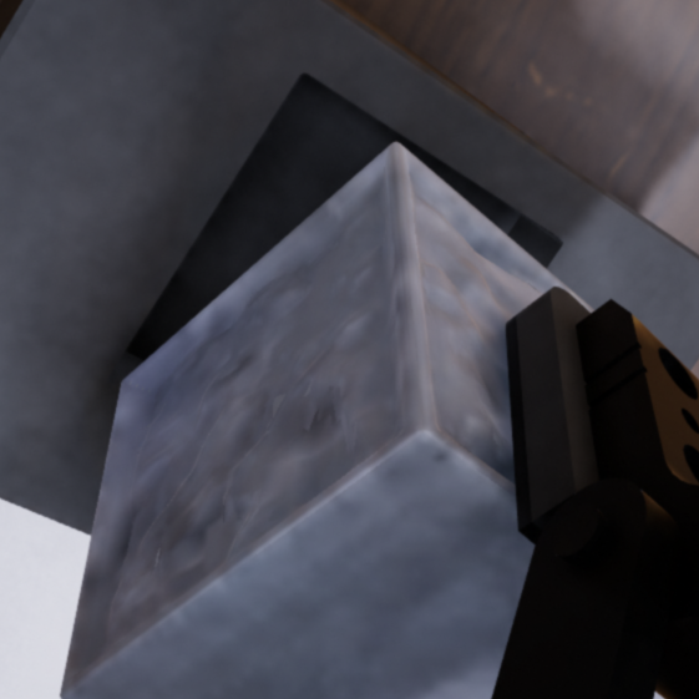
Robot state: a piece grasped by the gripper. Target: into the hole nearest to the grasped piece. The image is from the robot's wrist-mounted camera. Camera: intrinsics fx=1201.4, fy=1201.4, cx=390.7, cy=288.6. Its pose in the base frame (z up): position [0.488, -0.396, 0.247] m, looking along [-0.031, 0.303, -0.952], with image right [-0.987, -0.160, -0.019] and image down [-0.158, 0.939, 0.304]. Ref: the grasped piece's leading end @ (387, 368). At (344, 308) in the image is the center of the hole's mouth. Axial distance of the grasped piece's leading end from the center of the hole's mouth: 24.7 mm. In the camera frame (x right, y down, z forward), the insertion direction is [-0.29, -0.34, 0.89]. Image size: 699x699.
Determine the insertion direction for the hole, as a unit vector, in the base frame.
[0.31, 0.00, -0.95]

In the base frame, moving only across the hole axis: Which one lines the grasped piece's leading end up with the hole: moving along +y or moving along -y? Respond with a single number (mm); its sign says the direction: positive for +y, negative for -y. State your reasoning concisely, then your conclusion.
Move right ≈ 0.4 mm, along [-0.94, -0.17, -0.31]
Move down in the image ≈ 0.4 mm, along [-0.16, 0.99, -0.05]
y: 0.4 × -0.17 + 0.4 × 0.99 = 0.3 mm
Answer: 0.3

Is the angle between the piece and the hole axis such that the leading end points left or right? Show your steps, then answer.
Leading end at (387, 368)
50 mm back along its center line: (407, 678)
If it were straight, that would be at (528, 562)
The difference has a component of 107.7 px left
At about 9.13 px/mm, that's 107.7 / 9.13 = 11.8 mm
Its rear end leans asin(11.8 / 50) = 14° that way, so its leading end points right
Answer: Right

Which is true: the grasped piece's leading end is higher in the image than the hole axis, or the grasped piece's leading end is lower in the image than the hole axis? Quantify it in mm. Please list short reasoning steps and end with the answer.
Leading end at (387, 368), hole at (344, 308)
Gap along the axis ≈ 24.7 mm
Pushed straight in, it lands at (342, 306)
Its miss has a component of 2.4 px up in the image
Scale that way ≈ 5.88 px/mm
Offset = 2.4 / 5.88 = 0.4 mm
Answer: 0.4 mm higher

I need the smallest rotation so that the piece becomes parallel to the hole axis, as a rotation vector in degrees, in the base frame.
[18, -11, 6]

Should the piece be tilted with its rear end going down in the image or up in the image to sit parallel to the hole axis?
Up

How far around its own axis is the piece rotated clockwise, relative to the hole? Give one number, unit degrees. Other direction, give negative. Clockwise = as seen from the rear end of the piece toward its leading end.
7

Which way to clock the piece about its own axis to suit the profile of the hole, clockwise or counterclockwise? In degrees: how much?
7° counterclockwise

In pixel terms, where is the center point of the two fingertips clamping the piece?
(402, 498)

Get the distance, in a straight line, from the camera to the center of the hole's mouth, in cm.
19.0 cm

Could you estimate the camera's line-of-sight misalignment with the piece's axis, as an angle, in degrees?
41

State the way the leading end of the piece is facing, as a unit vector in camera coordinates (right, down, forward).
[-0.05, -0.61, 0.79]
